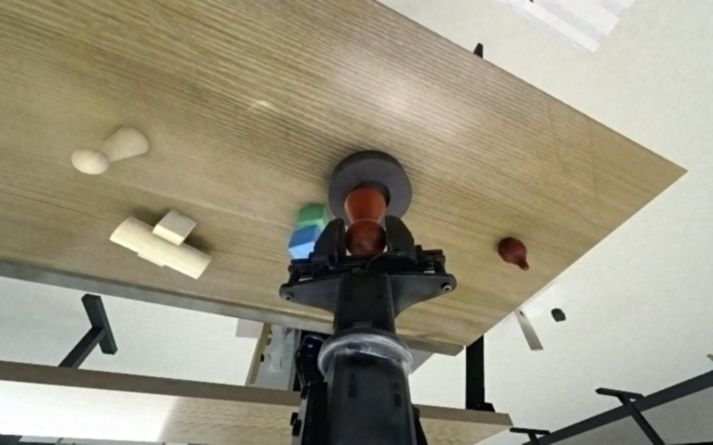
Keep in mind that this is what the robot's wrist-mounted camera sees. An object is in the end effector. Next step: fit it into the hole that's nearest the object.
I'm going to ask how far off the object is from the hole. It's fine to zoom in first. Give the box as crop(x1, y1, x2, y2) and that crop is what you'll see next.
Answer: crop(280, 120, 440, 280)
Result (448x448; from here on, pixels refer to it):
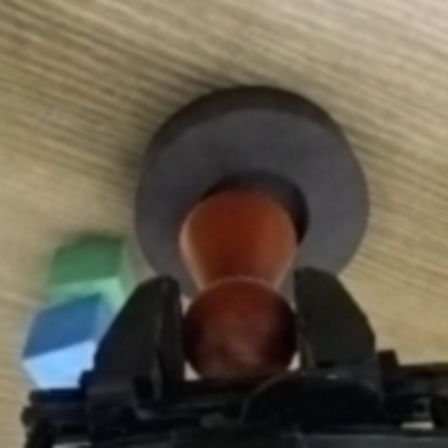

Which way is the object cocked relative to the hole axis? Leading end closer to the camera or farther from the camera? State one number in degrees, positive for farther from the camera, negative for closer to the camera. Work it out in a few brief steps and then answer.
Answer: Leading end at (238, 242)
50 mm back along its center line: (239, 321)
If it were straight, that would be at (249, 335)
The difference has a component of 14.7 px closer to the camera
At about 2.69 px/mm, that's 14.7 / 2.69 = 5.5 mm
Its back end leans asin(5.5 / 50) = 6° that way, so its leading end points farther from the camera
Answer: 6

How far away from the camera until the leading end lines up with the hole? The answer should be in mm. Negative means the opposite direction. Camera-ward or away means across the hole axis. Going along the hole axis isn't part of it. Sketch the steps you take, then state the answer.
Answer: Leading end at (238, 242), hole at (252, 221)
Gap along the axis ≈ 20.5 mm
Pushed straight in, it lands at (234, 212)
Its miss has a component of 11.3 px closer to the camera
Scale that way ≈ 2.32 px/mm
Offset = 11.3 / 2.32 = 4.9 mm
Answer: 4.9

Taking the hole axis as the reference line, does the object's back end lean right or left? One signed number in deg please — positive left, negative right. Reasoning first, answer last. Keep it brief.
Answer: Leading end at (238, 242)
50 mm back along its center line: (239, 321)
If it were straight, that would be at (249, 335)
The difference has a component of 8.0 px left
At about 3.52 px/mm, that's 8.0 / 3.52 = 2.3 mm
Its back end leans asin(2.3 / 50) = 3° that way, so its leading end points right
Answer: 3

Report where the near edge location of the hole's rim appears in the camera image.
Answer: (245, 170)

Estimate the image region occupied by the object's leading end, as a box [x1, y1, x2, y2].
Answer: [180, 188, 296, 291]

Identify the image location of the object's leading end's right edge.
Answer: (295, 235)

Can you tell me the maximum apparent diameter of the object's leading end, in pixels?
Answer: 116

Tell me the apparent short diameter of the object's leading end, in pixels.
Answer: 102

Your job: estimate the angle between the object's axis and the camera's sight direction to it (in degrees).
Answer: 27
